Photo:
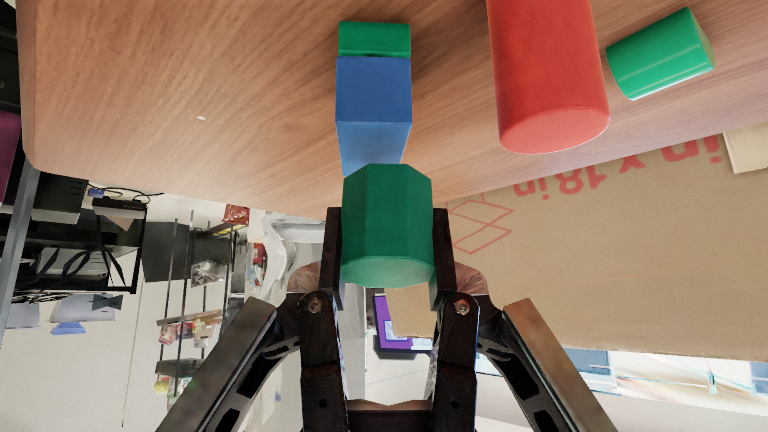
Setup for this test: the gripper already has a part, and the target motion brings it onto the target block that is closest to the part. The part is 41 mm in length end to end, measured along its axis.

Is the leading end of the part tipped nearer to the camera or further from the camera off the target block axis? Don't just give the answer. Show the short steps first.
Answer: If it were straight, the part would be seen about 72° from end-on
It's seen about 58° from end-on
Its rear end leans 72 - 58 = 14° nearer to the camera, so its leading end points further from the camera
So: Further

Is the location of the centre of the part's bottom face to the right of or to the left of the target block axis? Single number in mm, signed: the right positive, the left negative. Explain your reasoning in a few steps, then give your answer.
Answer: Leading end at (387, 187), target block at (371, 155)
Gap along the axis ≈ 15.4 mm
Pushed straight on, it lands at (386, 155)
Its miss has a component of 15.2 px to the right
Scale that way ≈ 2.19 px/mm
Offset = 15.2 / 2.19 = 6.9 mm
So: 6.9

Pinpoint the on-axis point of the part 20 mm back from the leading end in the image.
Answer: (387, 228)

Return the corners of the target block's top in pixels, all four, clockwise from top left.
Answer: (334, 122), (413, 124), (397, 177), (342, 177)
